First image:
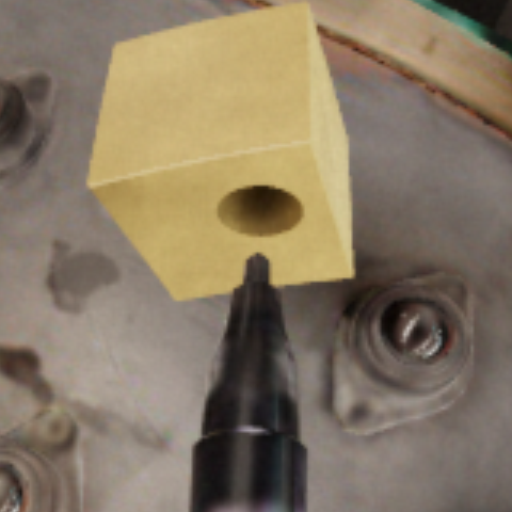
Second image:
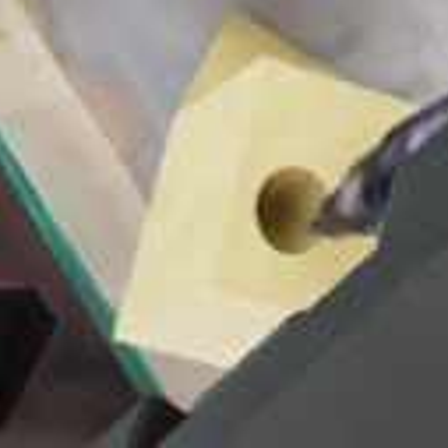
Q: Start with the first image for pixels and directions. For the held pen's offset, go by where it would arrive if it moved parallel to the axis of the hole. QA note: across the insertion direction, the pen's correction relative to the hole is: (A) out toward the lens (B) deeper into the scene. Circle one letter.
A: B
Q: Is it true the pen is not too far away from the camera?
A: Yes
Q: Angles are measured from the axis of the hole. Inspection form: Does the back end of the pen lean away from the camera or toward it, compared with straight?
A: The back end leans 3° away from the camera.
